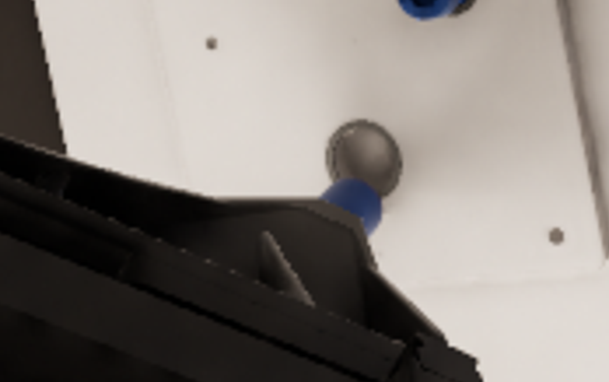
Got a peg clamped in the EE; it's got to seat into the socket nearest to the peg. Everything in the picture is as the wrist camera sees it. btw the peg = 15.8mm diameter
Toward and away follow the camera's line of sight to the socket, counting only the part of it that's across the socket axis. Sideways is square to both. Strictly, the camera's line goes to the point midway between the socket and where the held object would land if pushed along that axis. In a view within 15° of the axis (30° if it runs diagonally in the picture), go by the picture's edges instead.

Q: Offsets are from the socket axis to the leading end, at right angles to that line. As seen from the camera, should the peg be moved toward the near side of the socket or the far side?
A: near

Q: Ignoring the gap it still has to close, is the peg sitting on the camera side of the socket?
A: No

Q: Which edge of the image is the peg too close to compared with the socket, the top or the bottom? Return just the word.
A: bottom
